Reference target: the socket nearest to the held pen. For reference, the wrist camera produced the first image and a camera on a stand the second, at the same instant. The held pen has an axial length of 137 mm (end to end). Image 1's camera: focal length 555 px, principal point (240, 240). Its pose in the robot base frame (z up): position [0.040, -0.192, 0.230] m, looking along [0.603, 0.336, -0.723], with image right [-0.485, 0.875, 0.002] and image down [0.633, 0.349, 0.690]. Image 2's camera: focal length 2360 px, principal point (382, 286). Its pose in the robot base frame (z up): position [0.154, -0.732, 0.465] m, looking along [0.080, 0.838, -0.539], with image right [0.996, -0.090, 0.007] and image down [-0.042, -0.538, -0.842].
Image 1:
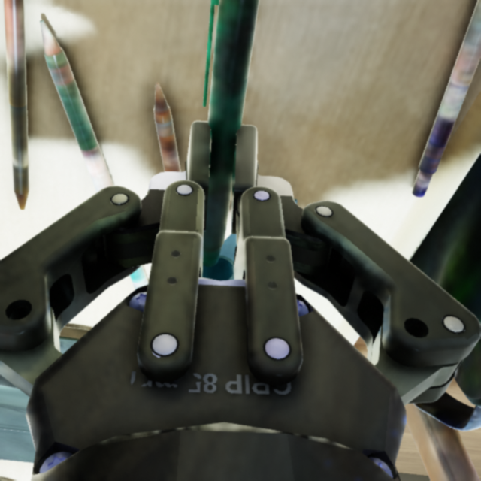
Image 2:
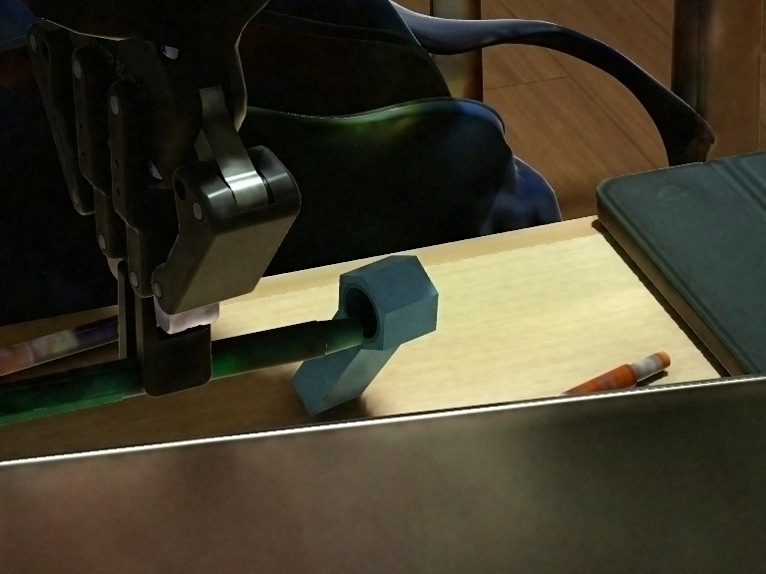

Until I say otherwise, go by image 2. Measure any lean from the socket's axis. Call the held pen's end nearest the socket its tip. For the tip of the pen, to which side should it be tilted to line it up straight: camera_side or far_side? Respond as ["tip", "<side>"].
["tip", "far_side"]
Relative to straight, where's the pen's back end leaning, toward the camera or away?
It's leaning away from the camera.
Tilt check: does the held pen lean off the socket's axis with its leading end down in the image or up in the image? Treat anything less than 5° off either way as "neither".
Down
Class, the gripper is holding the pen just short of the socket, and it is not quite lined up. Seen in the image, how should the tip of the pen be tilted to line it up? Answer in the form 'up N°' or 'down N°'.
up 9°
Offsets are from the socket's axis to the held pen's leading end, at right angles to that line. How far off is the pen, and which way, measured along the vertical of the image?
4.7 mm toward the bottom
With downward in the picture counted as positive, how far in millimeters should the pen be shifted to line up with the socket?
-4.7 mm
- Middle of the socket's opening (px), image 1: (214, 270)
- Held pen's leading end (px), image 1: (208, 259)
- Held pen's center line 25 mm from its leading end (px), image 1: (213, 221)
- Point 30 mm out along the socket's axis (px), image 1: (210, 221)
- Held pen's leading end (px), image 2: (357, 330)
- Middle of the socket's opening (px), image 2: (361, 313)
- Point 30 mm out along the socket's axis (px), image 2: (282, 343)
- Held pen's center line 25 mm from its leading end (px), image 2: (285, 345)
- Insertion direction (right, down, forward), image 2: [0.81, -0.31, 0.50]
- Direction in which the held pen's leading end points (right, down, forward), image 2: [0.88, -0.17, 0.43]
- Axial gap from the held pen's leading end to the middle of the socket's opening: 3.5 mm
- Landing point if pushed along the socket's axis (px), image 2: (366, 327)
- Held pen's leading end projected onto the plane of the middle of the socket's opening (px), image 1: (209, 264)
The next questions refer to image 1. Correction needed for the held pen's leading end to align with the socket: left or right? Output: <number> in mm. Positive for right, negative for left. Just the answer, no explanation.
2.4
